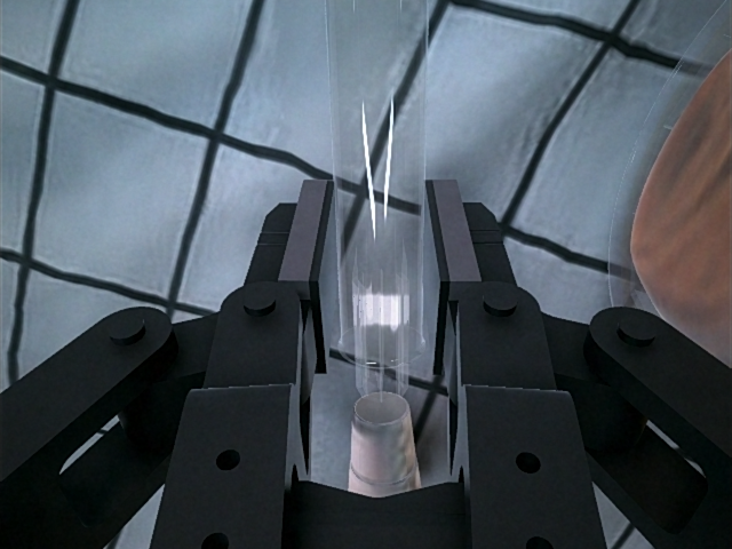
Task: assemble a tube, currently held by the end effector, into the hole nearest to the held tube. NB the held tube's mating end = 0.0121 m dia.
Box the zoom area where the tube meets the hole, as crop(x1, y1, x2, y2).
crop(210, 160, 530, 480)
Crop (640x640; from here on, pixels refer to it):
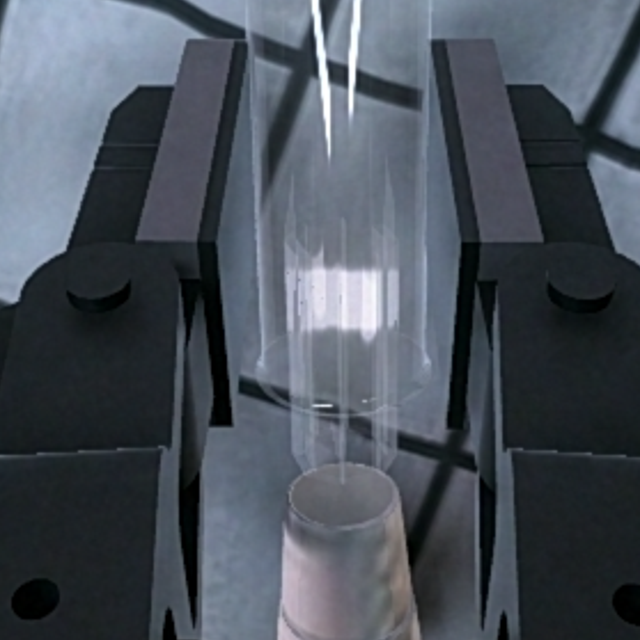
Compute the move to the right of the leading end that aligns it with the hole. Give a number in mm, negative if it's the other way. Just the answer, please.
-0.6
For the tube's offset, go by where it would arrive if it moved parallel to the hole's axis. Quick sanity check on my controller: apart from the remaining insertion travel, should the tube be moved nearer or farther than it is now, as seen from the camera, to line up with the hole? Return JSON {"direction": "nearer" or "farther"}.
{"direction": "farther"}
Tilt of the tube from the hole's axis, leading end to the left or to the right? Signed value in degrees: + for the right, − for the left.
-1.5
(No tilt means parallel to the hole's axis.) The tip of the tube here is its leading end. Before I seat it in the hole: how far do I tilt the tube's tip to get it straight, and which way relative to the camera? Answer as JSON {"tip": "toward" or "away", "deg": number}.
{"tip": "toward", "deg": 2.0}
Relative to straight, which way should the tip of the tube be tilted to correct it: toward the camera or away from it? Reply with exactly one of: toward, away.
toward
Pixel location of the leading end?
[344, 453]
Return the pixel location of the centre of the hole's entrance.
[342, 493]
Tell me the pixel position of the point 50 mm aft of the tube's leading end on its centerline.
[338, 63]
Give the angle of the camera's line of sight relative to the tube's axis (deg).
54.1 deg
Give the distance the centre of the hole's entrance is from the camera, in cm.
15.2 cm
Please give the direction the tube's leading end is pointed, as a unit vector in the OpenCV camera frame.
[0.02, 0.91, 0.42]
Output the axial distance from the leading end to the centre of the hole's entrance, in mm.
8.5 mm
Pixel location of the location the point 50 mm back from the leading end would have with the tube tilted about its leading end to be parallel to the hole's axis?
[326, 59]
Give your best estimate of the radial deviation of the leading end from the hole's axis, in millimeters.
3.6 mm
